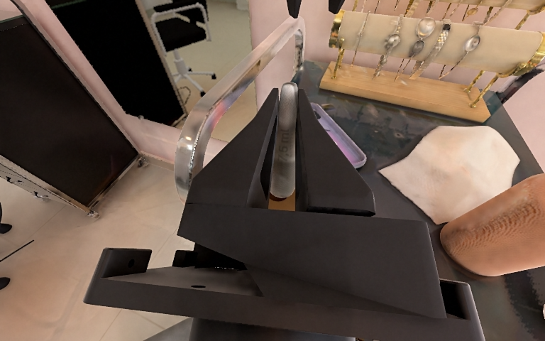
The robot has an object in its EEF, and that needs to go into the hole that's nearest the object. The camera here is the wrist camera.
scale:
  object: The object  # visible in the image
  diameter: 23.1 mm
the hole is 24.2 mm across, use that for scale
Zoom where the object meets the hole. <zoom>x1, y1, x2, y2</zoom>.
<zoom>180, 80, 370, 270</zoom>
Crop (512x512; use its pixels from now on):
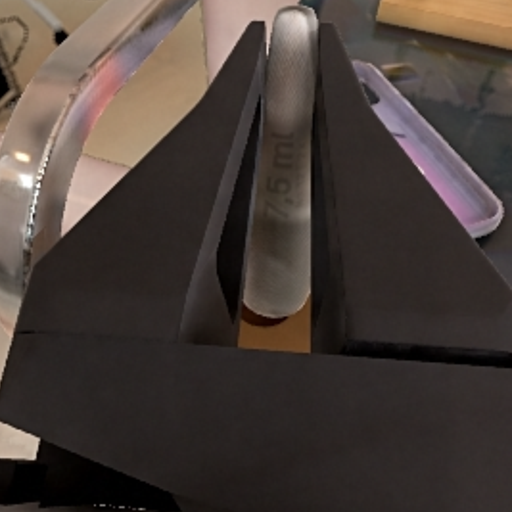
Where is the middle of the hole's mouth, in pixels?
(263, 298)
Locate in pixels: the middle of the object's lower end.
(273, 294)
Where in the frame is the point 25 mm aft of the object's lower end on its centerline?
(277, 237)
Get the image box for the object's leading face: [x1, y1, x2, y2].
[241, 270, 306, 320]
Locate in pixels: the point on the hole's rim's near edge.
(262, 327)
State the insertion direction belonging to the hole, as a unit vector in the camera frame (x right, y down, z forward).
[0.01, 0.61, 0.79]
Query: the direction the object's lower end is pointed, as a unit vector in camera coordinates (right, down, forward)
[-0.01, 0.72, 0.70]
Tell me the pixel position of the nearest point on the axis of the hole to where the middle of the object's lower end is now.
(265, 254)
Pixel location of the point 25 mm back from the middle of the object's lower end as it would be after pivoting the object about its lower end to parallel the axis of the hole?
(276, 246)
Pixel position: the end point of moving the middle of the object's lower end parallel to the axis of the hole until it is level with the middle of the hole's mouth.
(271, 336)
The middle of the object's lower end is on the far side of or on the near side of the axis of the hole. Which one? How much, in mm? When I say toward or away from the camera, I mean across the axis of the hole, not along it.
near side, 15.6 mm
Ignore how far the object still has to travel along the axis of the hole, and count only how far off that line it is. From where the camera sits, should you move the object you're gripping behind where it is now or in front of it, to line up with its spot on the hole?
Behind
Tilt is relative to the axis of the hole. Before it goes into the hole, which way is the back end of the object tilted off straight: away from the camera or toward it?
The back end is tilted 8° away from the camera.
